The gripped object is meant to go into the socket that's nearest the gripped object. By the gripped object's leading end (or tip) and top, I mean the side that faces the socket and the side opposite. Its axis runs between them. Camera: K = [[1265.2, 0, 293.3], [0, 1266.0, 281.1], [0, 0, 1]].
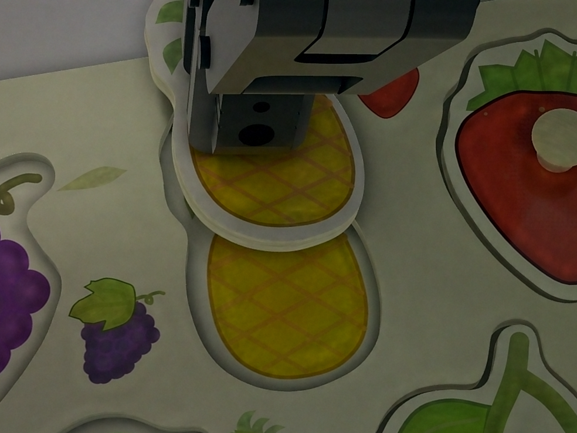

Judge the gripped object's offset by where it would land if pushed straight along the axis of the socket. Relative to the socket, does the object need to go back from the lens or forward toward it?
Forward toward the lens, 20.4 mm.

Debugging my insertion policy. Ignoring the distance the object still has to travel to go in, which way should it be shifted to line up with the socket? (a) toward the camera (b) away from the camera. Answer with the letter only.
a

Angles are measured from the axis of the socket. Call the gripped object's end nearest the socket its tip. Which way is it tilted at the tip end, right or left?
left

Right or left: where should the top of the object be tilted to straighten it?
left

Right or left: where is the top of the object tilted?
right

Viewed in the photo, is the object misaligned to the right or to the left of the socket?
Left

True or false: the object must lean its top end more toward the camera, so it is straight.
True
